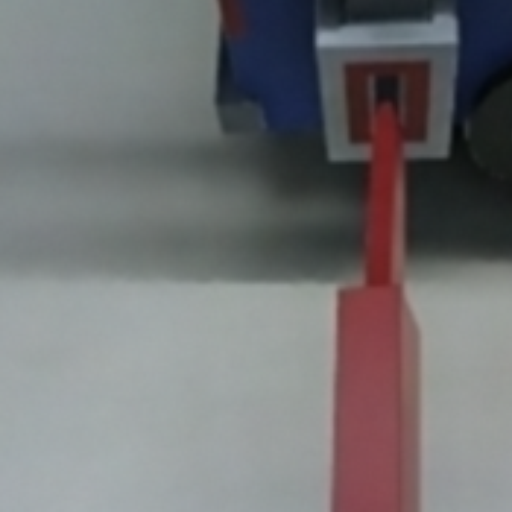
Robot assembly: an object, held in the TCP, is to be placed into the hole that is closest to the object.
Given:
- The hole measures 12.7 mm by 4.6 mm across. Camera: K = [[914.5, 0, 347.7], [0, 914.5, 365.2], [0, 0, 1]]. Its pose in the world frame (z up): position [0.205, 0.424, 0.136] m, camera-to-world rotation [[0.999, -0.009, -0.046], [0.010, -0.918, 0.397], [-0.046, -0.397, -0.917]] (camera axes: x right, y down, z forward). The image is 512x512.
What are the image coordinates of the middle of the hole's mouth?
(387, 104)
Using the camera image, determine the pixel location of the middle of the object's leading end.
(389, 112)
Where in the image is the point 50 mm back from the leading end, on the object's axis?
(386, 403)
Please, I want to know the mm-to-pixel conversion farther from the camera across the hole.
3.8
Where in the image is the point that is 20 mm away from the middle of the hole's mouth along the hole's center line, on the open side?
(389, 205)
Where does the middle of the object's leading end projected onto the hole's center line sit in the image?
(387, 122)
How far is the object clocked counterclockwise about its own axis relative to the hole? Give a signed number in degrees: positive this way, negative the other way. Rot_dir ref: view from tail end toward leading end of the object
10.9
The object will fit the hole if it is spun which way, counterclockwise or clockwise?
clockwise
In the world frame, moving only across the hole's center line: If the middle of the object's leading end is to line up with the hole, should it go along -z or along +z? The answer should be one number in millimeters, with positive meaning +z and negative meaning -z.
-2.6
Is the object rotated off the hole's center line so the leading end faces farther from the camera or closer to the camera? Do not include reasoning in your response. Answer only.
closer
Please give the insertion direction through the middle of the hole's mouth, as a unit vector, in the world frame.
[-0.01, 1.00, 0.01]
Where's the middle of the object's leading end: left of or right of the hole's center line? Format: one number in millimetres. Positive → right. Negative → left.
0.2
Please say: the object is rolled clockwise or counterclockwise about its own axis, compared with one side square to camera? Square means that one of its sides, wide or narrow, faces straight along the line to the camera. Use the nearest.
counterclockwise
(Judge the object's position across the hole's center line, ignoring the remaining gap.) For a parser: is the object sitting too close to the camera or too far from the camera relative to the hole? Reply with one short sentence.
It is too close to the camera.
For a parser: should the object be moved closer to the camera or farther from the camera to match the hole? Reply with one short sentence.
It should be moved farther from the camera.
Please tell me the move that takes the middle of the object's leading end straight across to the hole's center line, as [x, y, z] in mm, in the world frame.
[-0.2, 0.0, -2.6]
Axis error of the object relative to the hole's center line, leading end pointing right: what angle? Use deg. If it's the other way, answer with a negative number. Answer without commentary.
1.3
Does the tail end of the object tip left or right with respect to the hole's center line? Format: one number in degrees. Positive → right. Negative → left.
-1.3
